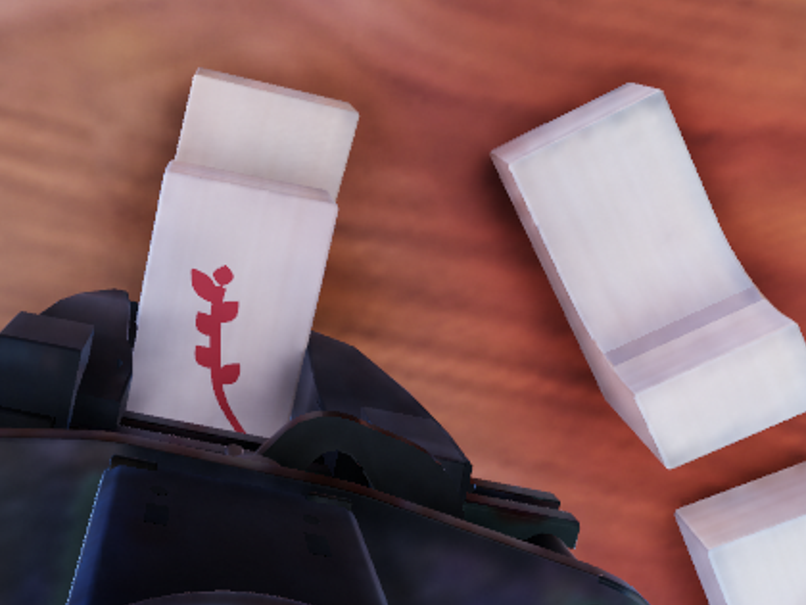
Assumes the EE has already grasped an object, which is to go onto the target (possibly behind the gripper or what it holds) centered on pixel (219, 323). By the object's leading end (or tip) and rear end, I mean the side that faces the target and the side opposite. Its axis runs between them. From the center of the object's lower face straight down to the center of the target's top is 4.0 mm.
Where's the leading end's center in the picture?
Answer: (216, 331)
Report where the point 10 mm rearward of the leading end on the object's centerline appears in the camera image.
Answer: (216, 350)
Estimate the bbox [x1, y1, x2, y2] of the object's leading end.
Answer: [111, 158, 329, 493]
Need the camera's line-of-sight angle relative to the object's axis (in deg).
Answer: 19 deg
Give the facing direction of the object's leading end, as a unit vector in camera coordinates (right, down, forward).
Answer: [0.02, -0.18, 0.98]
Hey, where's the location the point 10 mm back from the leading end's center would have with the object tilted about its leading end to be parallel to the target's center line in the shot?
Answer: (215, 353)
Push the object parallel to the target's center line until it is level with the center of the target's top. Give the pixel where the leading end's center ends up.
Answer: (217, 323)
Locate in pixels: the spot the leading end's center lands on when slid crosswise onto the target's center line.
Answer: (219, 331)
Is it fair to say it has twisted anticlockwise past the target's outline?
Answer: Yes
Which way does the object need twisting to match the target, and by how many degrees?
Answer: Clockwise, 2°
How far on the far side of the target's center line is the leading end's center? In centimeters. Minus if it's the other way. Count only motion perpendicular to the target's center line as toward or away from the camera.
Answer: 0.02
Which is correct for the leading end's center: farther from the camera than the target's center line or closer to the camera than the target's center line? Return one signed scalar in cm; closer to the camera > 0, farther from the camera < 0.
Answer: -0.02
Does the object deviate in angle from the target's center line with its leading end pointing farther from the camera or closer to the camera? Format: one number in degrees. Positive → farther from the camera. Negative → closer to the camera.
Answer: 3
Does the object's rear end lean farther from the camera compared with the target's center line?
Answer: no
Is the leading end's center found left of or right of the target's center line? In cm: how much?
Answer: left, 0.05 cm
